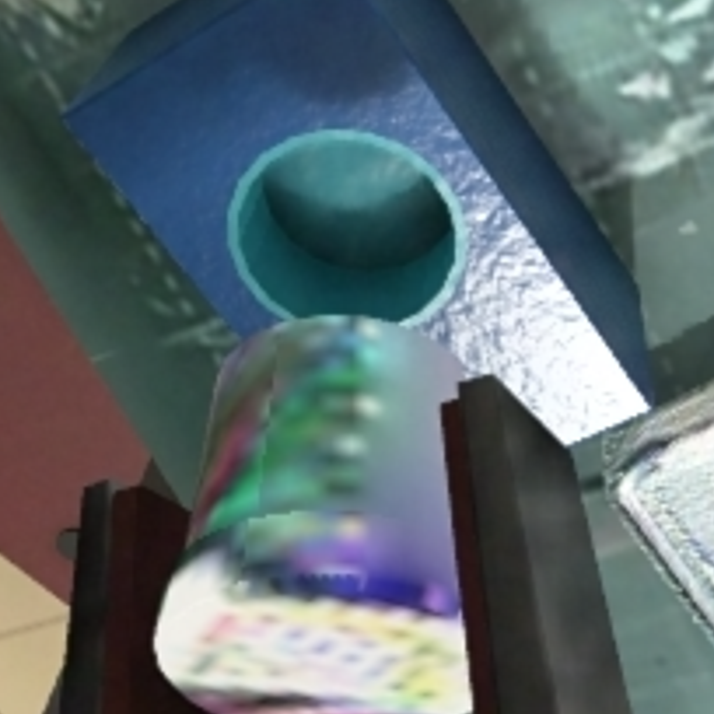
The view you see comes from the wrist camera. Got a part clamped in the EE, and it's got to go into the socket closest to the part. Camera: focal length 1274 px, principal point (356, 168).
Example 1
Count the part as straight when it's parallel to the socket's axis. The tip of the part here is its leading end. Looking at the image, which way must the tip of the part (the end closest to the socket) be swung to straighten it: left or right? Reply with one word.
right

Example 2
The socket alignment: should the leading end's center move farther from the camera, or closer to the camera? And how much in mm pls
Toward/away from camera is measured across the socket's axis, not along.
Farther, 6.9 mm

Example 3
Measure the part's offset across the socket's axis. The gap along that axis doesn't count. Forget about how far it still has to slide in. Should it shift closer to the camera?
No

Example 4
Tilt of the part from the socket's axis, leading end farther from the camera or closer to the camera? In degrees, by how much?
Closer, 16.1°

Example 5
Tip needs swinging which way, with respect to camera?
Away from the camera.

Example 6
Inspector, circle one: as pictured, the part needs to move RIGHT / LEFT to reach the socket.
Left

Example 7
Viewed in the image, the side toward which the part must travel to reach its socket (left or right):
Left
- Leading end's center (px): (343, 396)
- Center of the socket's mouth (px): (346, 239)
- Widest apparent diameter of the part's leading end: 254 px
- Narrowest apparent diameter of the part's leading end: 151 px
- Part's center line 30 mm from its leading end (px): (332, 661)
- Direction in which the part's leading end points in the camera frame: [0.03, -0.70, 0.72]
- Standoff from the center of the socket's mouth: 44.4 mm
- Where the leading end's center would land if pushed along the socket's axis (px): (386, 206)
